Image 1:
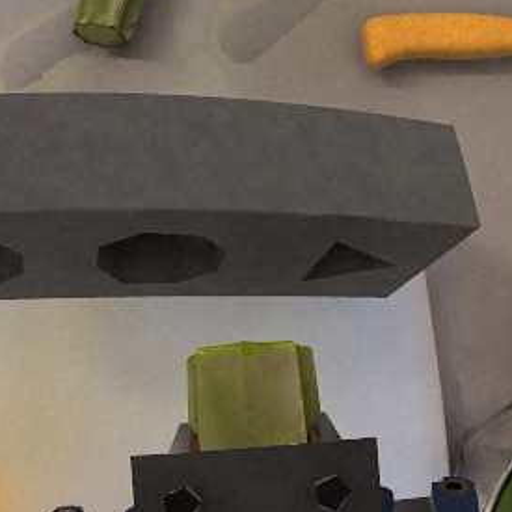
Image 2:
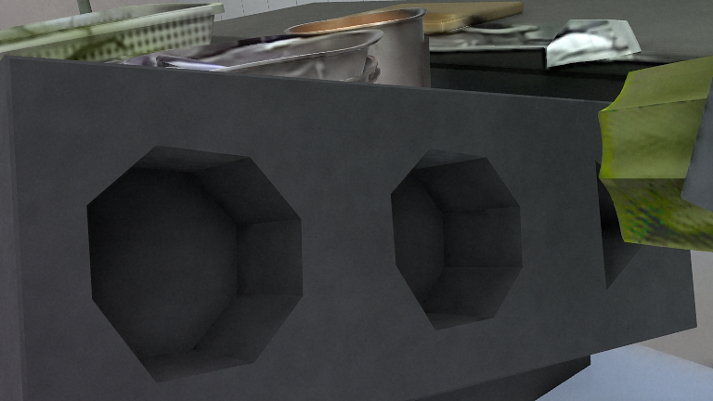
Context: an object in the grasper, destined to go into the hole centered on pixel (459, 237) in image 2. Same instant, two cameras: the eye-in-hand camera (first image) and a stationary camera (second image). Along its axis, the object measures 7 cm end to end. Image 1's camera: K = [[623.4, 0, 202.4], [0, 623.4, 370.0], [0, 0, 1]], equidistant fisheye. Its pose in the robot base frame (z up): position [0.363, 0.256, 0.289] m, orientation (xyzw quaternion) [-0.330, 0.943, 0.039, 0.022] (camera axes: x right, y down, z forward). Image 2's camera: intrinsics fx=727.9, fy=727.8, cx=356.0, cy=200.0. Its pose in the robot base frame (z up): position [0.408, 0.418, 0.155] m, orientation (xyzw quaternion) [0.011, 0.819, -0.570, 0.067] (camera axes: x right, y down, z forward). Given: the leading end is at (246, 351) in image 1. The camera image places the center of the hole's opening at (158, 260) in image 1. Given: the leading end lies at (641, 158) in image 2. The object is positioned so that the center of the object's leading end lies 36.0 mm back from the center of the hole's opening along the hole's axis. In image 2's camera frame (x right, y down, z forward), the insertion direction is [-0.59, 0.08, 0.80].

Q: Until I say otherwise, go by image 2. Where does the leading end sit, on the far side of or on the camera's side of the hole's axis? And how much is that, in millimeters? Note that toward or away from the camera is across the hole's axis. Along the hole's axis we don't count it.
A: 23.3 mm to the far side

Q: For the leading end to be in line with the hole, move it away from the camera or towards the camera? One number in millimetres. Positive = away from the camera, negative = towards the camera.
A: -23.3

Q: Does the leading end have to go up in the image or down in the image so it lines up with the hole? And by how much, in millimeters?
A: 14.3 mm down

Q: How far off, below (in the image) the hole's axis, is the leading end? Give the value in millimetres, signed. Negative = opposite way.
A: -14.3

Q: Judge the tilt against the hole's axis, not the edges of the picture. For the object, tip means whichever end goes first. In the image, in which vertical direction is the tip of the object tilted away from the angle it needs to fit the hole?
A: Up

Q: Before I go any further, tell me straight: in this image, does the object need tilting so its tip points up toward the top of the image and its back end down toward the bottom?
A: No
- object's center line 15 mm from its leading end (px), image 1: (250, 400)
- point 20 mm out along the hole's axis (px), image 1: (162, 317)
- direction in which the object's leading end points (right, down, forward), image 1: [-0.07, -0.99, 0.13]
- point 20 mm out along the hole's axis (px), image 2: (523, 234)
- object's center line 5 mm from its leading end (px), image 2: (662, 157)
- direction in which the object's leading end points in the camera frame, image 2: [-0.60, -0.01, 0.80]
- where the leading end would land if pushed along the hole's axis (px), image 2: (518, 175)
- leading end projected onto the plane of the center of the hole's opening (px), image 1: (235, 243)

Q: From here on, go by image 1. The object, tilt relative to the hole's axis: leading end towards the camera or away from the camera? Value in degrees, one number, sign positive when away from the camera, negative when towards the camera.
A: -5.2
